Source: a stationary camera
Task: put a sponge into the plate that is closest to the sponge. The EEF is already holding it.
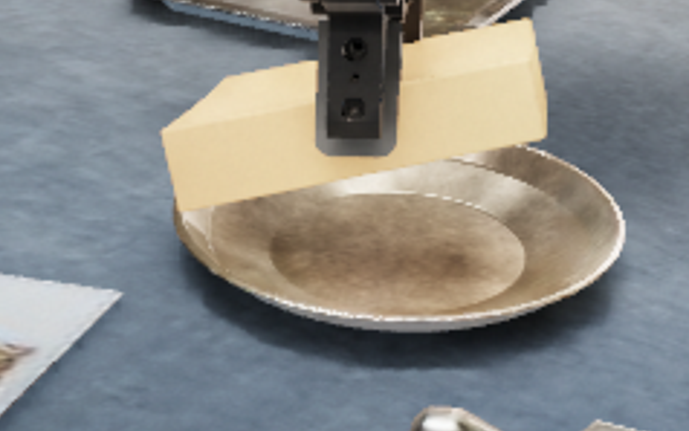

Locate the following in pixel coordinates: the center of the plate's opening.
(408, 202)
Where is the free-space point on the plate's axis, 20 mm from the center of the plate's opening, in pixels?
(415, 142)
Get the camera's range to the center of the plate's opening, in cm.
36.7 cm
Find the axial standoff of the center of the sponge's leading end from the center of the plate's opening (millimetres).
21.9
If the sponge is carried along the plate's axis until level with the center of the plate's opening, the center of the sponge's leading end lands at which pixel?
(373, 209)
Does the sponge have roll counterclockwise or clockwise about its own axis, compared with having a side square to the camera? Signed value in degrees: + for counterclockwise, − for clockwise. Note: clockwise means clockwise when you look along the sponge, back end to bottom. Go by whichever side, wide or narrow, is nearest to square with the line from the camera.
-9
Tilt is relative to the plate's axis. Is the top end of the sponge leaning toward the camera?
No
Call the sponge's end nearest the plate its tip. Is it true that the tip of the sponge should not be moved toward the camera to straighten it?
Yes
